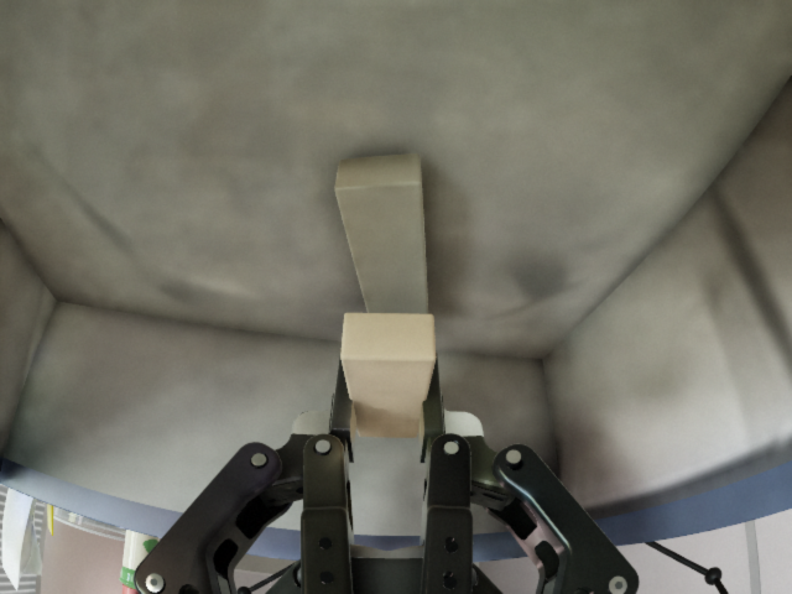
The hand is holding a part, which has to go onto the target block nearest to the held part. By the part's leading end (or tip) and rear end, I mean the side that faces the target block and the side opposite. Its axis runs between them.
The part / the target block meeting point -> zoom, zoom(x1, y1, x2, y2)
zoom(150, 60, 570, 480)
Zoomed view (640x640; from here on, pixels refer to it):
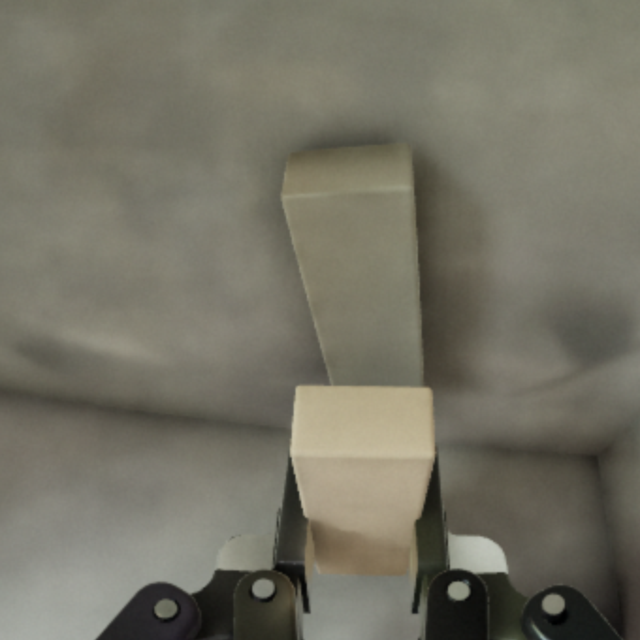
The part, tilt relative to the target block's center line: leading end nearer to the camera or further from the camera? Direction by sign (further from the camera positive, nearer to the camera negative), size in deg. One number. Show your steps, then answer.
If it were straight, the part would be seen about 66° from end-on
It's seen about 65° from end-on
Its rear end leans 66 - 65 = 1° nearer to the camera, so its leading end points further from the camera
=> 1
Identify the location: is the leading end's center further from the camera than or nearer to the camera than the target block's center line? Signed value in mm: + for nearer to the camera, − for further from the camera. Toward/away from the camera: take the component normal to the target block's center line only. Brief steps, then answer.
Leading end at (363, 472), target block at (366, 317)
Gap along the axis ≈ 28.2 mm
Pushed straight on, it lands at (365, 371)
Its miss has a component of 54.0 px further from the camera
Scale that way ≈ 2.44 px/mm
Offset = 54.0 / 2.44 = 22.1 mm
=> -22.1
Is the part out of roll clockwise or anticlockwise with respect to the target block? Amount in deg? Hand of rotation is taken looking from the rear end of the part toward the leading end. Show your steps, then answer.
Across its leading end, its midline runs from (309, 471) to (416, 473)
Matched to the target block, that would run from (310, 474) to (416, 470)
So it's rolled about 6° clockwise
=> Clockwise, 6°
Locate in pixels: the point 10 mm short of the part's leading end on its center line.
(362, 512)
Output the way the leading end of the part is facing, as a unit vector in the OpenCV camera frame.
[0.01, -0.81, 0.58]
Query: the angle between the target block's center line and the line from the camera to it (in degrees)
51°
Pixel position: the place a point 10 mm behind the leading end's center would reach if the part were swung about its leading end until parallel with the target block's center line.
(362, 512)
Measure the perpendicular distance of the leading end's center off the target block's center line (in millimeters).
22.1 mm
